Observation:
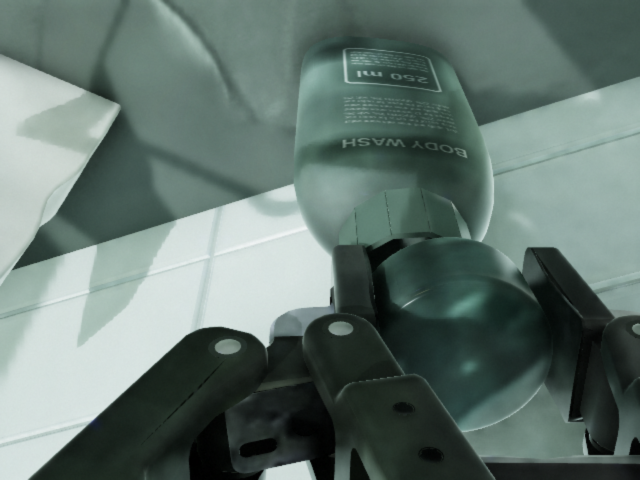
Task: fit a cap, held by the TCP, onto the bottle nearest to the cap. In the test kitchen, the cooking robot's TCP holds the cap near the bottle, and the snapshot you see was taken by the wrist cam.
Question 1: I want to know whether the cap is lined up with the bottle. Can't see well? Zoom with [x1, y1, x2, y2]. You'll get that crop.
[260, 100, 640, 480]
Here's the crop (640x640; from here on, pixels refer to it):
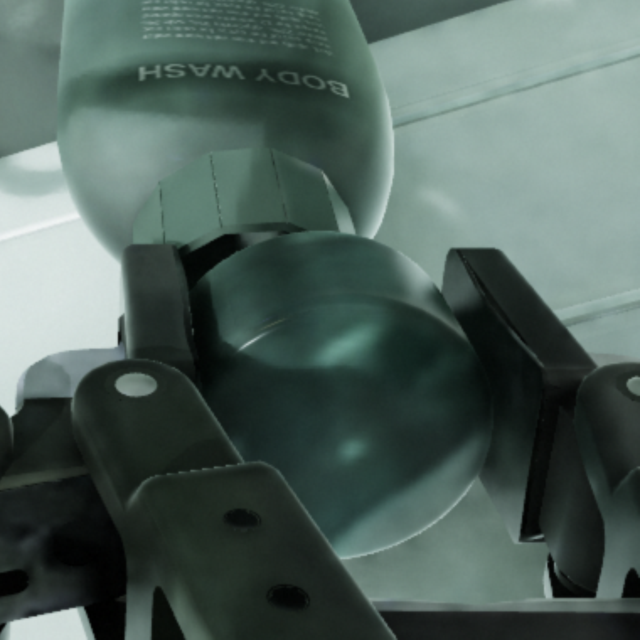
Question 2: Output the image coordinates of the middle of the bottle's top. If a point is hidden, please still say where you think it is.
[253, 320]
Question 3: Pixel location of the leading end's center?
[307, 348]
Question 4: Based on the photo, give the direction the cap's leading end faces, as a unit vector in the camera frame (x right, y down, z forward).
[-0.02, -0.38, 0.92]
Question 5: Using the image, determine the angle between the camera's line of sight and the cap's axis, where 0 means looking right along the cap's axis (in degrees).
30
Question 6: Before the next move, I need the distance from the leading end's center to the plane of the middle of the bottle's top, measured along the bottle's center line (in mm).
6
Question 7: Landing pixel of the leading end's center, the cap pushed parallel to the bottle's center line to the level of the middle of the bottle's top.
[301, 322]
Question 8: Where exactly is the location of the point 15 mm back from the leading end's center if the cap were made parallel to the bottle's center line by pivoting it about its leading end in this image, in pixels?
[325, 424]
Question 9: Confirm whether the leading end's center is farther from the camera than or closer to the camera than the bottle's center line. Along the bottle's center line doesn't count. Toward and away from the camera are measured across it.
farther
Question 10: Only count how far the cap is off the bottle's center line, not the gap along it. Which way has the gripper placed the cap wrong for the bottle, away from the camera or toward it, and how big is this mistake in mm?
Away from the camera, 2 mm.
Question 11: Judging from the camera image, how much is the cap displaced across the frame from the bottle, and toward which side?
6 mm toward the right
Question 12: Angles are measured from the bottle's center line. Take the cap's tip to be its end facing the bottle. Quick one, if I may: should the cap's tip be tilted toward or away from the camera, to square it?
Toward
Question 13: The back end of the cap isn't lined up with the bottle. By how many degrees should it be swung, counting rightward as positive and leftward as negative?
-3°
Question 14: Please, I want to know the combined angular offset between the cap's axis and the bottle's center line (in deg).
11
